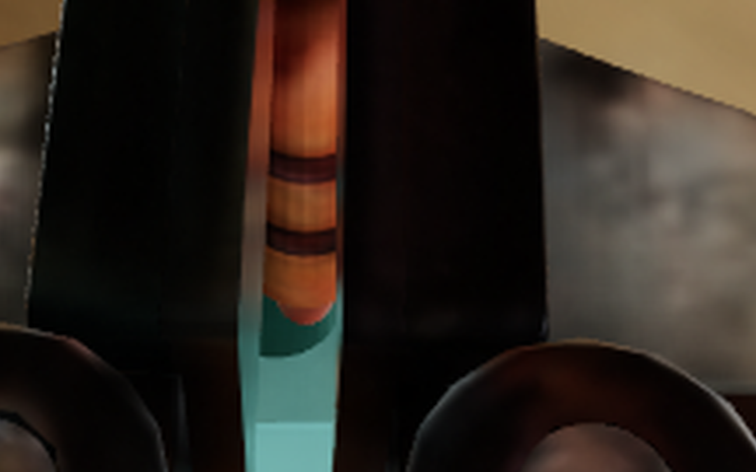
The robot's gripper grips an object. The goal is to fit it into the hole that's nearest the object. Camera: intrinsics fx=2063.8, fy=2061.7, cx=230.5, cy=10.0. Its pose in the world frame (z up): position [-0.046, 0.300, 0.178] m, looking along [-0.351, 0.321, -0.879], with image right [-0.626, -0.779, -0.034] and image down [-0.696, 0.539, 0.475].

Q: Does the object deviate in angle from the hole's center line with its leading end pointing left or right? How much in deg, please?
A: right, 3.5°

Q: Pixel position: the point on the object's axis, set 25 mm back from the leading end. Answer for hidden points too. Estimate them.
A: [308, 28]

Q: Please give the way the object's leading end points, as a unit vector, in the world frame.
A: [-0.75, 0.59, -0.30]

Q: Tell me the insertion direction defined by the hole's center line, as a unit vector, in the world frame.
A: [-0.71, 0.64, -0.30]

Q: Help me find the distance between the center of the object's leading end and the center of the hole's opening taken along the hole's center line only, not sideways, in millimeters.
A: 2.0 mm

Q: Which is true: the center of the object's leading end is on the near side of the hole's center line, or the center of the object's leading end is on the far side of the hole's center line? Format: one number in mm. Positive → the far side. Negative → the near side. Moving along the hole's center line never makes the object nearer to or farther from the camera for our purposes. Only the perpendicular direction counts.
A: -1.8

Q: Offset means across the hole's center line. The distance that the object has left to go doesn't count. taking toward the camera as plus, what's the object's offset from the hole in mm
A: +1.8 mm

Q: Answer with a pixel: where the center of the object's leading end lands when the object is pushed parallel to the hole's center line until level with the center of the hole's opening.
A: [302, 324]

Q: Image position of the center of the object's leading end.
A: [304, 306]

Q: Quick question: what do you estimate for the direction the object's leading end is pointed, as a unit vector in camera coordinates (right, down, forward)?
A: [0.02, 0.69, 0.72]
